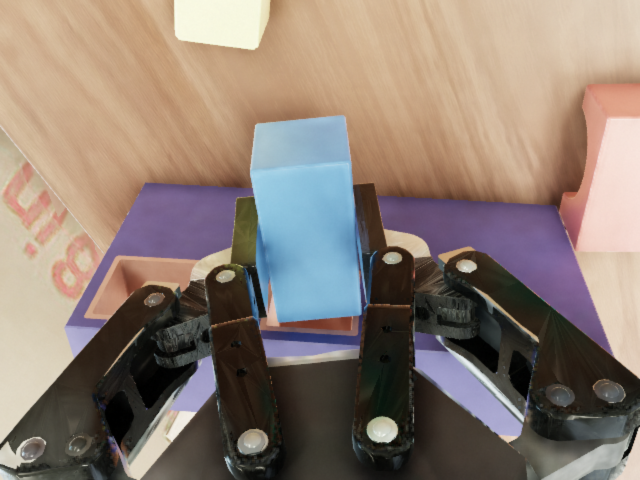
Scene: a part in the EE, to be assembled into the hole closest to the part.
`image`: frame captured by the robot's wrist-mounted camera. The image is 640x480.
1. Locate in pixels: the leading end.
x=318, y=290
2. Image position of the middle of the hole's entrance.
x=312, y=298
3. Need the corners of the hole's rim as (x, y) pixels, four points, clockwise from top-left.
x=277, y=268, x=354, y=273, x=351, y=331, x=265, y=325
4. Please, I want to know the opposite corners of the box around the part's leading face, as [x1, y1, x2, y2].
[277, 260, 362, 324]
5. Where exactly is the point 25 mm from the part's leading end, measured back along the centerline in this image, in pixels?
x=311, y=235
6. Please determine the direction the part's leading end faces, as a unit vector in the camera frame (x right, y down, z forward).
[0.09, 0.79, 0.61]
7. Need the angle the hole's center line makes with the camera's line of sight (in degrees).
47.4 degrees
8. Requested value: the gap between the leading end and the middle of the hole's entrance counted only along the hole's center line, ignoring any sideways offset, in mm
3.5 mm
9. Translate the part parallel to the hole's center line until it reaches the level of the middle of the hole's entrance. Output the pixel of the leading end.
x=318, y=298
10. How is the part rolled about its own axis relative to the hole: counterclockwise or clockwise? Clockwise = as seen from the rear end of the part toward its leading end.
Counterclockwise
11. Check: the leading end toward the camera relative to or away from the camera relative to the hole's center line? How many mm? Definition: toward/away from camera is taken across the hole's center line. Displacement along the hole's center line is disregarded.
Away, 0.1 mm
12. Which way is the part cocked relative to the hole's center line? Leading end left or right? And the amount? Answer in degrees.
Right, 6.2 degrees
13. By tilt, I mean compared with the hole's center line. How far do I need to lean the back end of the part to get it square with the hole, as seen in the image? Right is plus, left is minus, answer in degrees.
6.2°
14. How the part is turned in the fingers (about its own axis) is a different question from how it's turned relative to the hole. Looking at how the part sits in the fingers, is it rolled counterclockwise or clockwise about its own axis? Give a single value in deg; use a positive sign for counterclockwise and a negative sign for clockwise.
-1.3
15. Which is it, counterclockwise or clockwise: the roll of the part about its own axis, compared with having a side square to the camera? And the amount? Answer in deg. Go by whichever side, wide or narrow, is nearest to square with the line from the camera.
Clockwise, 3.4 degrees
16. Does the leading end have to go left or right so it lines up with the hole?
Left
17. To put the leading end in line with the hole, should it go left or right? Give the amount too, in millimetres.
Left, 2.2 mm
